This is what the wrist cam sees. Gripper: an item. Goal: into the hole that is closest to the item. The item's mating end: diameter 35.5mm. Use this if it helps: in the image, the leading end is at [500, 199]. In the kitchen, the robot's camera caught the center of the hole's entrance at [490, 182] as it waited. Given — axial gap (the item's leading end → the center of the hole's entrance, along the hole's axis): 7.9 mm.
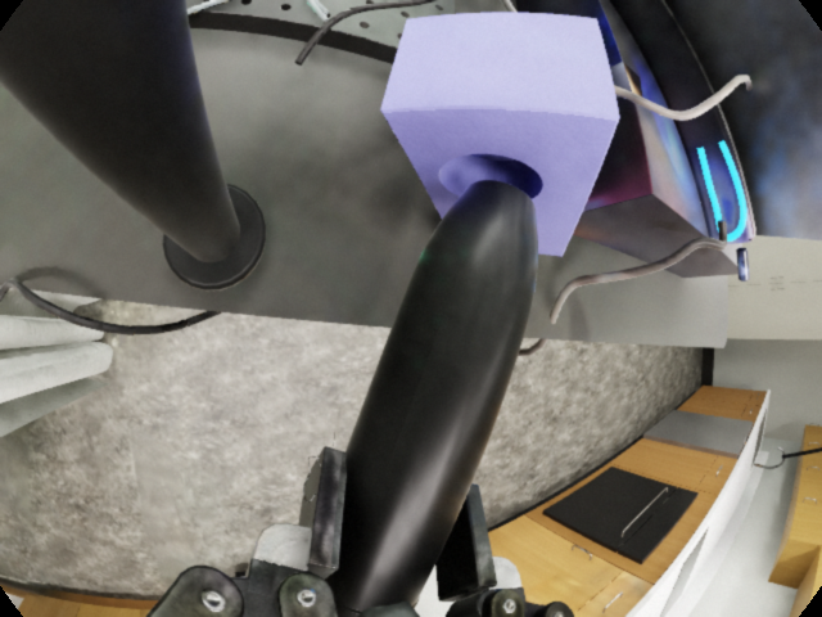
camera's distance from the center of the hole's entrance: 12.7 cm

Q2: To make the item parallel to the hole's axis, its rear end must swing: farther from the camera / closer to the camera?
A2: farther
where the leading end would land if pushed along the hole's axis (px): [502, 179]

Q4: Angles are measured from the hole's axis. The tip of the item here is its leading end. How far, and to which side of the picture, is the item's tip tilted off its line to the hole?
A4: 10° to the right

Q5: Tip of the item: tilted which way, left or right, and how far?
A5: 10° to the right
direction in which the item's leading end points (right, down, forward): [0.34, -0.92, 0.16]

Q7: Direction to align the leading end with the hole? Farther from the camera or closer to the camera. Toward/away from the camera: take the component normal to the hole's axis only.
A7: farther

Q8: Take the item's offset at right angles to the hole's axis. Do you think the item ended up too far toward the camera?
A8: Yes
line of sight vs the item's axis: 58°
